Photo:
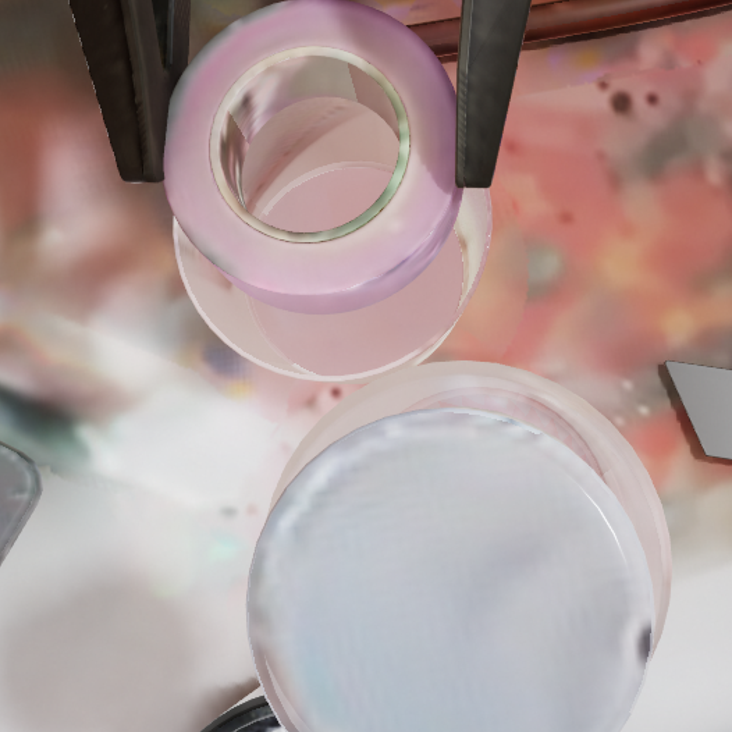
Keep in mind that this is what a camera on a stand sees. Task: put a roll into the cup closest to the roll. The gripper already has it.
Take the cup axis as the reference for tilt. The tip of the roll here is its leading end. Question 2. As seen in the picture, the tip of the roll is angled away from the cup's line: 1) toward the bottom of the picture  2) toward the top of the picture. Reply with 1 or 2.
1
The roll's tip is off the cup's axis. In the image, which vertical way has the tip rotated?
Down
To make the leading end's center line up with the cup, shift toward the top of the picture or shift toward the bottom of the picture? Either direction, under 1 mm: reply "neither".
Down
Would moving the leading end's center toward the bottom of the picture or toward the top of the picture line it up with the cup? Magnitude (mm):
1.8 mm down
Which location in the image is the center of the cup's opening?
(329, 221)
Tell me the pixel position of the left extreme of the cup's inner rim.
(176, 225)
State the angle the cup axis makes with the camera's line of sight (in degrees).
13
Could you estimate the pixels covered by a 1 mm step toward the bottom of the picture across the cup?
5.8
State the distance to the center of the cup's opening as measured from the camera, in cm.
21.4 cm
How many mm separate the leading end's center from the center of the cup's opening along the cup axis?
Hard to tell when looking along the axis: about 15 to 37 mm. A look from the side would settle it.
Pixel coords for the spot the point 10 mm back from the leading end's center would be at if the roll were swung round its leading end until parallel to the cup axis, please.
(315, 160)
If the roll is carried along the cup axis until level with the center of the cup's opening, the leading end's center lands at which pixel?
(337, 210)
